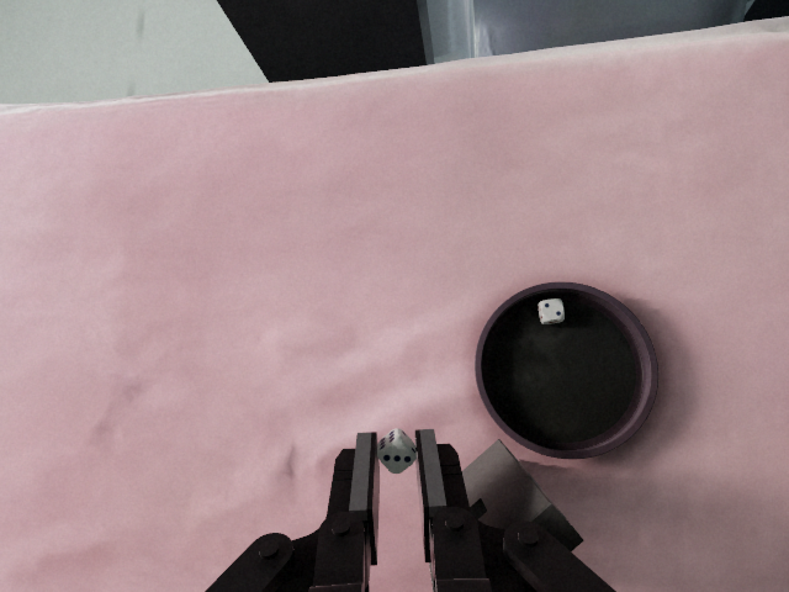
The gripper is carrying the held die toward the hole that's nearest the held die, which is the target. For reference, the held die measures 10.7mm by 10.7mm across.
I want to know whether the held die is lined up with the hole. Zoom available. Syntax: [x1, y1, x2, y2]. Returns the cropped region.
[340, 360, 540, 560]
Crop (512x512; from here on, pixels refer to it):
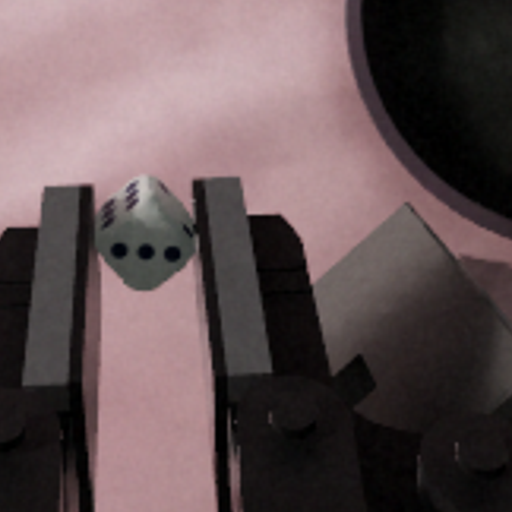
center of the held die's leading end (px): (169, 260)
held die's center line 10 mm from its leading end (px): (123, 208)
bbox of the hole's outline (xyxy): [296, 351, 377, 447]
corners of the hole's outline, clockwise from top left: (296, 408), (360, 351), (377, 386), (307, 447)
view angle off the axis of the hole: 68°
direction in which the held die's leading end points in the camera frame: [0.63, 0.76, 0.15]

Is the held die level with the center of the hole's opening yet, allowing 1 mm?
no
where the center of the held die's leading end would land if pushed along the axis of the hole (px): (312, 425)

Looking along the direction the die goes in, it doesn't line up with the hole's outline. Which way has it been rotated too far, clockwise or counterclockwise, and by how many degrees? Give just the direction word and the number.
clockwise 7

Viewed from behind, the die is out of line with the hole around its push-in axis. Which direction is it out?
Clockwise

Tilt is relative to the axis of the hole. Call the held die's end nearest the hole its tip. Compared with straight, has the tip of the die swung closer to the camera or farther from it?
farther

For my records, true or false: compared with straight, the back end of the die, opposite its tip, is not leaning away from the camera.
True

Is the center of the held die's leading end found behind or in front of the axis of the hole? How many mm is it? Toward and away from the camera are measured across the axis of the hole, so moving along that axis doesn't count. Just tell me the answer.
0.9 mm in front

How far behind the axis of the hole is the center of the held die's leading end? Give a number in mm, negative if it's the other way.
-0.9

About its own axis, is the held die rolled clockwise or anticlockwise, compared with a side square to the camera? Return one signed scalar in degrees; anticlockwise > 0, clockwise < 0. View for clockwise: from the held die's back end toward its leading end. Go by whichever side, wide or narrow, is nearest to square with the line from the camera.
-18
